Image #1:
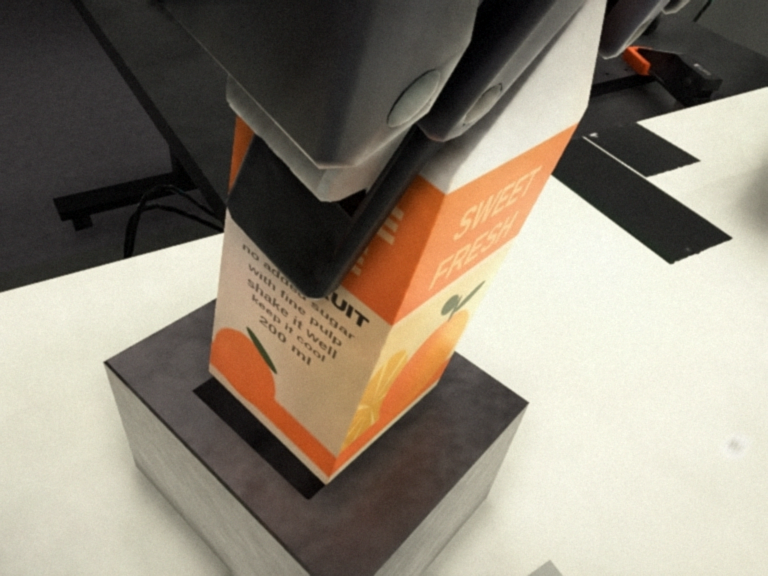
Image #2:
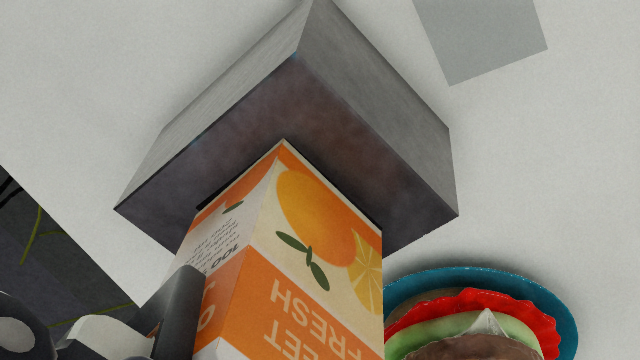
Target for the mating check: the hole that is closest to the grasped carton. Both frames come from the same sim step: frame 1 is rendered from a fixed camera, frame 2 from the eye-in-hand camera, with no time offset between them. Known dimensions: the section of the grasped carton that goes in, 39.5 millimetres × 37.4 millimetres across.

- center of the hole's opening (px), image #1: [314, 390]
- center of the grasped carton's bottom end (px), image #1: [327, 378]
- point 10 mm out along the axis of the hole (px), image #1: [315, 363]
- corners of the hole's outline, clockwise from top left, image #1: [191, 390], [319, 307], [430, 389], [307, 501]
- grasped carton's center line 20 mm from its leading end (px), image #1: [345, 321]
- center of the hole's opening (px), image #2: [288, 218]
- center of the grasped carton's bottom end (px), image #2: [287, 223]
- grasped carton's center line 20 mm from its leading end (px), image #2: [277, 266]
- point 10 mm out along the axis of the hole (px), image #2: [282, 241]
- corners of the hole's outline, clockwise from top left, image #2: [194, 207], [284, 137], [384, 229], [291, 284]
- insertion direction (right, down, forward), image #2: [0.11, -0.60, 0.79]
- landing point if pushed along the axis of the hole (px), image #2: [290, 210]
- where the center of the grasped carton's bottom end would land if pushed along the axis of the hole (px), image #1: [326, 393]
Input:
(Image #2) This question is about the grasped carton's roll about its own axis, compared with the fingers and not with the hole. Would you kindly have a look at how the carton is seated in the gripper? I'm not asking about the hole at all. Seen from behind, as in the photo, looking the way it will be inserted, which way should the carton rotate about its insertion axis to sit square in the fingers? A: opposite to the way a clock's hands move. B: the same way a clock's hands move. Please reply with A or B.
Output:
A
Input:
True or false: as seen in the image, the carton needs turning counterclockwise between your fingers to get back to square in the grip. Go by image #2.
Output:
True
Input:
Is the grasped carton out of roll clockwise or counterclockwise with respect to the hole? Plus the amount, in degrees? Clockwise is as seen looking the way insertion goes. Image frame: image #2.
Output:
1° counterclockwise
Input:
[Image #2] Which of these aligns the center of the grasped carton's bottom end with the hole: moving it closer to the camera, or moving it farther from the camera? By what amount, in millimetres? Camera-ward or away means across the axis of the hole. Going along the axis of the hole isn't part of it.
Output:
3.1 mm farther
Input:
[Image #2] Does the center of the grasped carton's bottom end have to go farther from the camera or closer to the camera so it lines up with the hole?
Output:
farther
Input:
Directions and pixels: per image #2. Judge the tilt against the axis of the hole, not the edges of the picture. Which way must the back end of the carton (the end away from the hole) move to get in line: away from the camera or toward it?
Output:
Away from the camera
